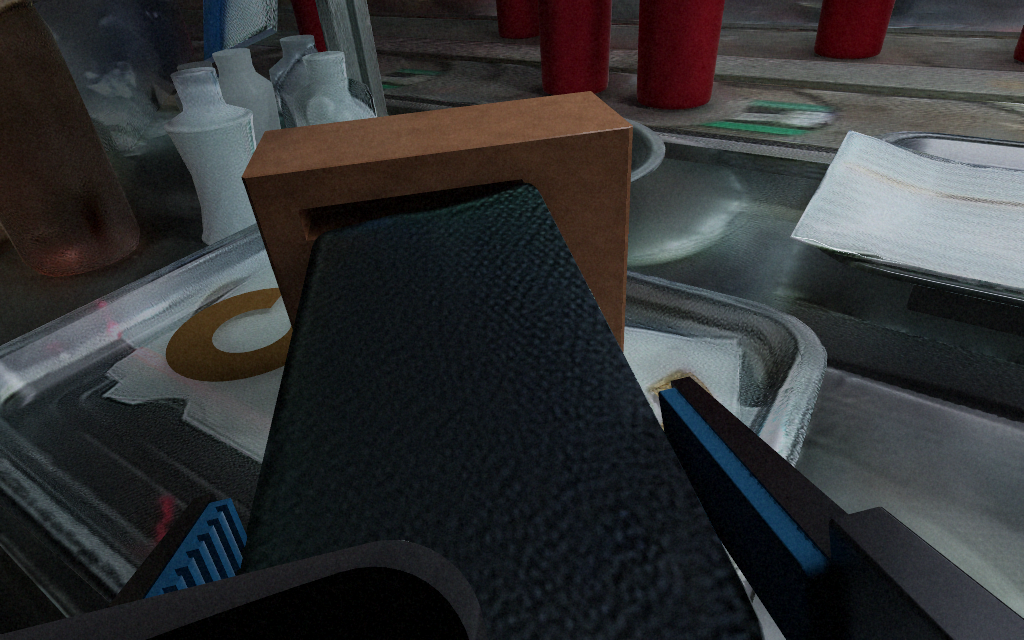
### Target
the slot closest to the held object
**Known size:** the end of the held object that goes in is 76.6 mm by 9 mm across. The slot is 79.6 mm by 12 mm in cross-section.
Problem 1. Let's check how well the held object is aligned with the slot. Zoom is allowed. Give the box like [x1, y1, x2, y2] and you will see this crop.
[100, 20, 720, 640]
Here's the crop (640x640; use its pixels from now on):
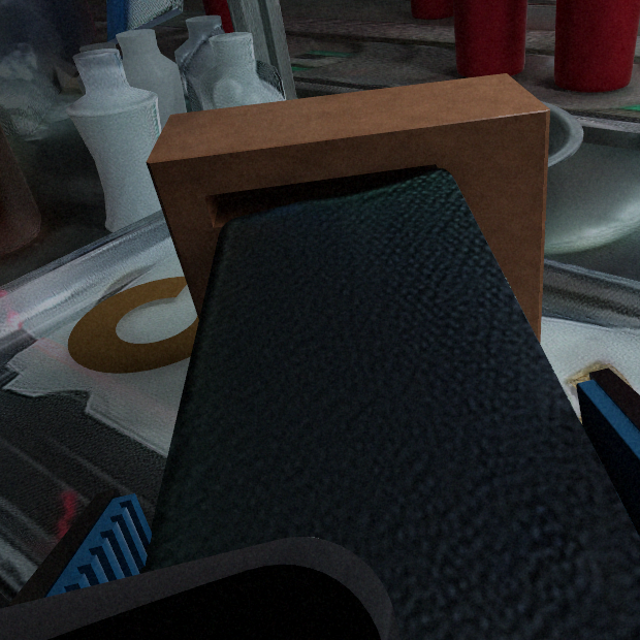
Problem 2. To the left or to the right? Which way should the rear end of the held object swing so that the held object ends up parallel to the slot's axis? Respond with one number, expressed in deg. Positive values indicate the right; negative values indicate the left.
1
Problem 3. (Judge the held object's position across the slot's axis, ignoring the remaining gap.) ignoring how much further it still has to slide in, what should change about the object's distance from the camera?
make it farther
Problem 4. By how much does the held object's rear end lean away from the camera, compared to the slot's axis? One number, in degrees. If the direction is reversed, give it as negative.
2
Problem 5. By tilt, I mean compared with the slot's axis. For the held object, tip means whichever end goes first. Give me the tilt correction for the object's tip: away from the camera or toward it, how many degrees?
Away from the camera, 2°
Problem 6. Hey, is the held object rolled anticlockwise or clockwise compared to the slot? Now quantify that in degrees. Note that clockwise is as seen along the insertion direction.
anticlockwise, 7 degrees
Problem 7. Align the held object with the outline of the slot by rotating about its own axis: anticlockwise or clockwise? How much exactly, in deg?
clockwise, 7 degrees
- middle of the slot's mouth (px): x=325, y=195
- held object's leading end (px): x=338, y=203
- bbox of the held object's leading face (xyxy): [229, 165, 445, 240]
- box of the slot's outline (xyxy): [203, 163, 438, 228]
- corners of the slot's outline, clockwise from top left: x=203, y=196, x=436, y=163, x=438, y=195, x=213, y=228
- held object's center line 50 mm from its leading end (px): x=348, y=286
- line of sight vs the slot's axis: 23 degrees
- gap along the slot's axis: 12 mm
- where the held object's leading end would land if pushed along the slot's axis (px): x=336, y=189
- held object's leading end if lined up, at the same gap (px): x=327, y=209
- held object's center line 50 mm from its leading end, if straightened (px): x=352, y=279
